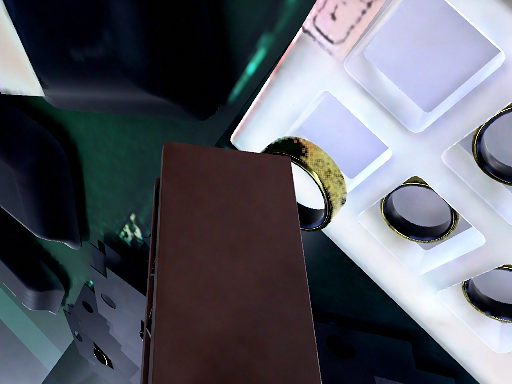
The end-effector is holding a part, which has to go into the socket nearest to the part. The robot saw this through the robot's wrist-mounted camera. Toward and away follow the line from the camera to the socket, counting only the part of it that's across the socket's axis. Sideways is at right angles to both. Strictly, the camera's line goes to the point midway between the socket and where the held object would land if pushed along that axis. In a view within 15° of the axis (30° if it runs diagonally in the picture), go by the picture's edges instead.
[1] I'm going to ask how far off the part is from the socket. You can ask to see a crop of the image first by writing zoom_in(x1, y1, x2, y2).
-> zoom_in(200, 0, 510, 310)
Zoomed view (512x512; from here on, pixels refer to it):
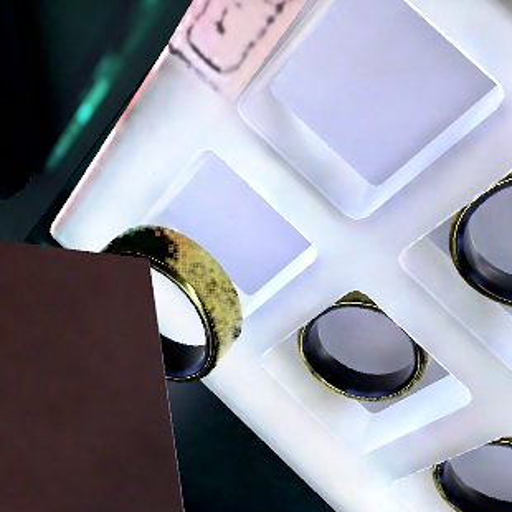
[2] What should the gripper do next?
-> Tilt the part's back end 9° toward the viewer, pivoting on its leading end. Shift the part 9.2 mm away from the viewer. Then guide it straight in.
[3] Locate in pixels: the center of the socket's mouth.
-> (216, 244)
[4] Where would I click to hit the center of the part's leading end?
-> (173, 292)
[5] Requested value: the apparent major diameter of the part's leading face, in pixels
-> 159 px
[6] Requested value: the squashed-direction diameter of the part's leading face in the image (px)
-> 102 px
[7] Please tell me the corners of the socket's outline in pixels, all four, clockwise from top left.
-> (205, 144), (320, 252), (226, 331), (129, 238)
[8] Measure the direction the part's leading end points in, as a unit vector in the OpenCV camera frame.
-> [0.61, -0.57, 0.55]
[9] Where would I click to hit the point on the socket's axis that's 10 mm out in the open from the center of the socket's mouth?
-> (193, 269)
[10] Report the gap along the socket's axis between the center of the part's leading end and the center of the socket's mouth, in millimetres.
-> 28.6 mm
